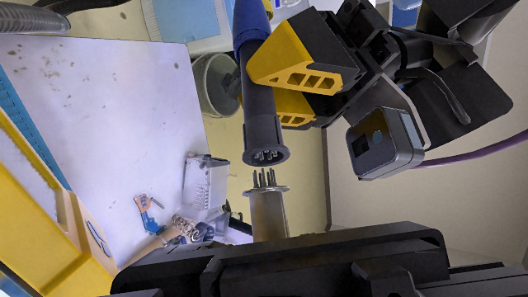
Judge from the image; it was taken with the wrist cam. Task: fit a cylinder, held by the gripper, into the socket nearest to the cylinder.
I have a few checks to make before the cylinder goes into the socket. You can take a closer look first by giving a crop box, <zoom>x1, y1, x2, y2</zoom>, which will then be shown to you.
<zoom>210, 130, 340, 260</zoom>
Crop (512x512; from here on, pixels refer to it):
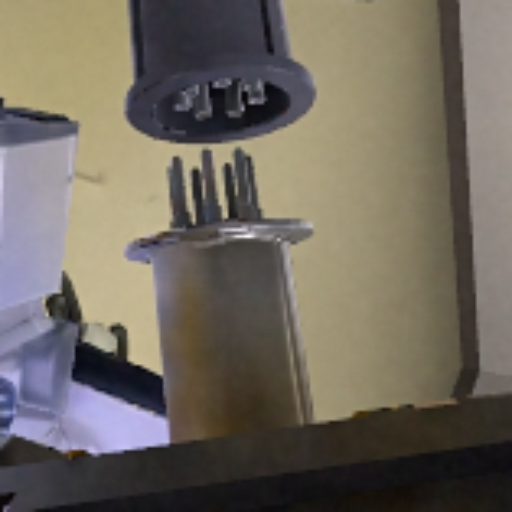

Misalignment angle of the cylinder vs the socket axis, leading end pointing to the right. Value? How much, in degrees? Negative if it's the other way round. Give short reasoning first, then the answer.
Leading end at (208, 158)
30 mm back along its center line: (233, 357)
If it were straight, that would be at (228, 356)
The difference has a component of 4.2 px to the right
At about 6.94 px/mm, that's 4.2 / 6.94 = 0.6 mm
Its back end leans asin(0.6 / 30) = 1° that way, so its leading end points to the left
Answer: -1

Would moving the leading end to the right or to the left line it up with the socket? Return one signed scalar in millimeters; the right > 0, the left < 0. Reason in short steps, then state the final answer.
Leading end at (208, 158), socket at (221, 109)
Gap along the axis ≈ 6.5 mm
Pushed straight in, it lands at (204, 120)
Its miss has a component of 17.5 px to the left
Scale that way ≈ 6.32 px/mm
Offset = 17.5 / 6.32 = 2.8 mm
Answer: 2.8

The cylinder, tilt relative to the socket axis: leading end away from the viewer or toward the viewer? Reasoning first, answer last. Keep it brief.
If it were straight, the cylinder would be seen about 70° from end-on
It's seen about 76° from end-on
Its back end leans 76 - 70 = 6° away from the viewer, so its leading end points toward the viewer
Answer: toward
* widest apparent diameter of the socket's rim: 136 px
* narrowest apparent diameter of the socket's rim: 52 px
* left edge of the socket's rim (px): (153, 116)
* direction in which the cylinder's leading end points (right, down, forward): [-0.12, -0.94, 0.33]
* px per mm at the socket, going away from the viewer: 2.5
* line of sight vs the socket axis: 67°
